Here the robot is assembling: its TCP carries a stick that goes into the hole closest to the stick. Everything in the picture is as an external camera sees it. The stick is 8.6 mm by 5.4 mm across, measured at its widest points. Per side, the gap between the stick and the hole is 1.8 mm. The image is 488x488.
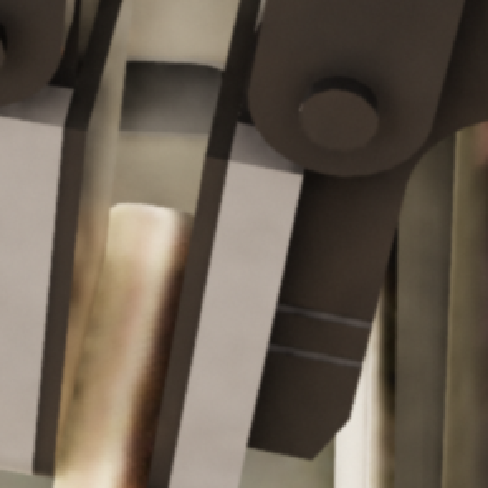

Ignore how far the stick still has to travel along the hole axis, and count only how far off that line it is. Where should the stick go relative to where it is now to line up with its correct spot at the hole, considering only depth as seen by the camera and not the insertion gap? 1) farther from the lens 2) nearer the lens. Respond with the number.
1
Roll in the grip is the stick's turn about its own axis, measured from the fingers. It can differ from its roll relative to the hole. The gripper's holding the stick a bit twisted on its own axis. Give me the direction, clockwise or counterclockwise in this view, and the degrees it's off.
Counterclockwise, 2°
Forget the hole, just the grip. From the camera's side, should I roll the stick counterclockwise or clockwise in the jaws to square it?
clockwise
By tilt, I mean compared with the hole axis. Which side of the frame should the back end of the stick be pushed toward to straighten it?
Right
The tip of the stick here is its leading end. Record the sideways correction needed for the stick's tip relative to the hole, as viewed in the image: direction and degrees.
Left, 7°
